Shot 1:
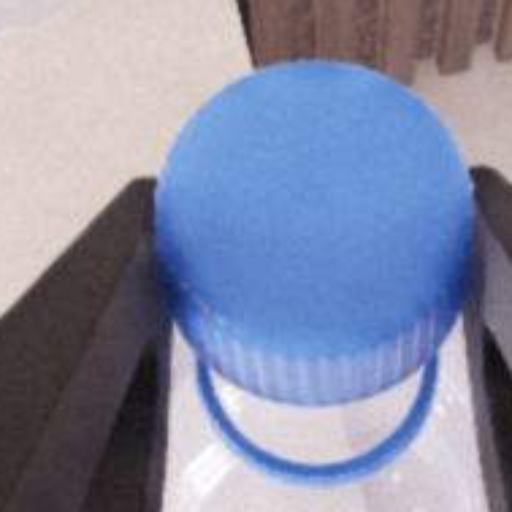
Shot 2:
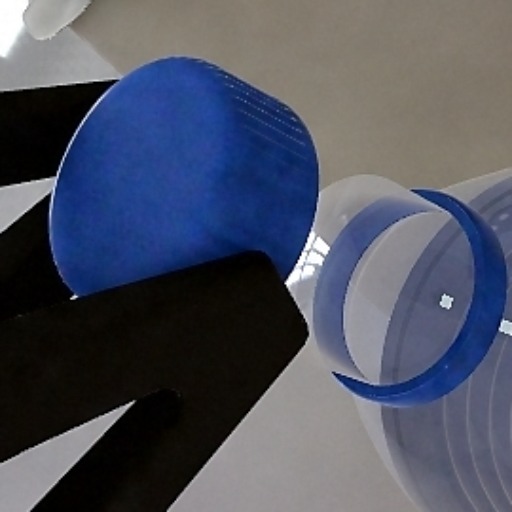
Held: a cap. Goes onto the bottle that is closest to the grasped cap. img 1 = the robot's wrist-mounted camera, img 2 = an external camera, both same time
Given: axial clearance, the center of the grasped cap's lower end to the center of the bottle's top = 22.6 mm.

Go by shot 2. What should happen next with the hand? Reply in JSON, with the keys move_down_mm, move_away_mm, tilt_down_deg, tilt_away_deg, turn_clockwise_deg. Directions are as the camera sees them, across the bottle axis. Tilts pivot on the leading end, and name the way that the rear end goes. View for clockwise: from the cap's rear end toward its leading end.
{"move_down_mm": -0.2, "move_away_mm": 0.1, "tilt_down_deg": 2, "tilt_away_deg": 1, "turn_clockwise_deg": 0}
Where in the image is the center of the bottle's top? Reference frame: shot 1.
(315, 322)
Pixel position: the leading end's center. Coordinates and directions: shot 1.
(315, 251)
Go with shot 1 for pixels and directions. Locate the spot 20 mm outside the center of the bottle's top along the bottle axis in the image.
(314, 259)
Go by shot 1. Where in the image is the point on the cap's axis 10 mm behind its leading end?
(314, 207)
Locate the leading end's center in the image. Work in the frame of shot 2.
(218, 216)
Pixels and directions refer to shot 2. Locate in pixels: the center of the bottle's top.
(344, 269)
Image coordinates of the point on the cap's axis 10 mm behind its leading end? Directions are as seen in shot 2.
(153, 185)
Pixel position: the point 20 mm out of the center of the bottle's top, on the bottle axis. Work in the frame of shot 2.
(234, 221)
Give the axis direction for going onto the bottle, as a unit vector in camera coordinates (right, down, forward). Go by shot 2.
[0.63, 0.29, 0.72]
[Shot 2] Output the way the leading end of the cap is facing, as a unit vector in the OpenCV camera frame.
[0.61, 0.32, 0.73]
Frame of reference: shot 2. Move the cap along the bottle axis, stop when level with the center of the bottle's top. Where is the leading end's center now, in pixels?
(343, 270)
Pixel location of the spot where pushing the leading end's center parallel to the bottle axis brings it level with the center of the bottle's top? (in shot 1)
(317, 323)
